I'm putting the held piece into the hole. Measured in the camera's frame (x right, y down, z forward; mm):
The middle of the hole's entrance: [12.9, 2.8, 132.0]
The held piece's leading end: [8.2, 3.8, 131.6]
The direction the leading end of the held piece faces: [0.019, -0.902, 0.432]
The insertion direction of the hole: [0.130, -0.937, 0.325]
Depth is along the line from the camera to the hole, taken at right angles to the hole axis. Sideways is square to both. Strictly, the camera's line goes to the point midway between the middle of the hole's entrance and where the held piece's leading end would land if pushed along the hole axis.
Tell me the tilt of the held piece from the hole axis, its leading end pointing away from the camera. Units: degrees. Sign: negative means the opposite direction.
+6.2
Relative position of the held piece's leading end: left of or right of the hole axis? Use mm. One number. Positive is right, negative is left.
-4
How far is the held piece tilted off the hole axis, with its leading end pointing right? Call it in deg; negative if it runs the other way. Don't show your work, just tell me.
-6.6
